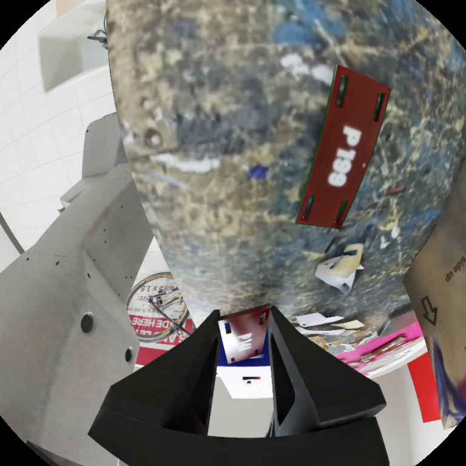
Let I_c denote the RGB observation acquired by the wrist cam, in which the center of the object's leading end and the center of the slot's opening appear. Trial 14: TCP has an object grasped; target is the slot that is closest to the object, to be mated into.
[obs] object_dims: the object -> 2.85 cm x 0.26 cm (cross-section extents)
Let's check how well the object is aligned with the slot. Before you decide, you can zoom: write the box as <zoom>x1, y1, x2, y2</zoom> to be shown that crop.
<zoom>170, 280, 270, 380</zoom>
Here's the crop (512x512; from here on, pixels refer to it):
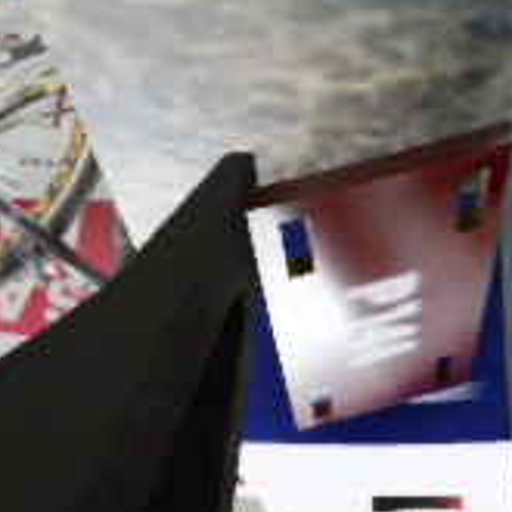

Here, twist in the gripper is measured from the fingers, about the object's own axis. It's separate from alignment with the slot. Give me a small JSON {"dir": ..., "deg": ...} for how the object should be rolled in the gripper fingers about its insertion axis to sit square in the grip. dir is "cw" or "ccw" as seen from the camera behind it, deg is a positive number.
{"dir": "cw", "deg": 17.7}

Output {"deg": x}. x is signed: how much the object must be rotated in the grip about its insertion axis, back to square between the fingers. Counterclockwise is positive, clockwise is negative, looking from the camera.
{"deg": -17.7}

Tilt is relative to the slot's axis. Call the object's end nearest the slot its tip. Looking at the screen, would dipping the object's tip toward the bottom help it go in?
No

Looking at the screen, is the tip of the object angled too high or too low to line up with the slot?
Too low

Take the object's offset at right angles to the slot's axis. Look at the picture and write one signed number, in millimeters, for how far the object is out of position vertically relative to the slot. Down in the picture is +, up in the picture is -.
+2.1 mm

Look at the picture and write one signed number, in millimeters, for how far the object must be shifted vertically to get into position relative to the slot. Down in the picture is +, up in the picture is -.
-2.1 mm

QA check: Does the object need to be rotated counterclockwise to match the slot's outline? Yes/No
No

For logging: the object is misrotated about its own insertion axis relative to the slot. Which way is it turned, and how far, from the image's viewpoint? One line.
counterclockwise 16.7 degrees

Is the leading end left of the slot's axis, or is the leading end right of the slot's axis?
Left

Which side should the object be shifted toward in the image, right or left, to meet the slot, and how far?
Right, 2.8 mm

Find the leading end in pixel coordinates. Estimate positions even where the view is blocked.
(381, 401)

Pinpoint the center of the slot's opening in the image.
(397, 392)

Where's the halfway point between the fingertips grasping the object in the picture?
(381, 185)

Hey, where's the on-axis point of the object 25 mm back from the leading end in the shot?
(381, 351)

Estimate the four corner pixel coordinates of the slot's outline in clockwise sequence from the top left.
(309, 383), (485, 381), (485, 399), (308, 401)

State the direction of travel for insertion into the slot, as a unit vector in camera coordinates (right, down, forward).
[0.03, 0.76, 0.65]

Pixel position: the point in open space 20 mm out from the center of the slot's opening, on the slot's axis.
(401, 359)

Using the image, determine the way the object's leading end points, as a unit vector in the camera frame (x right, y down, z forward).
[0.04, 0.79, 0.61]

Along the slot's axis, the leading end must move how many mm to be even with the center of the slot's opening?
2.6 mm

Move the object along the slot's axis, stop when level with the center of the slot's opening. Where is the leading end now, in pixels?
(380, 404)
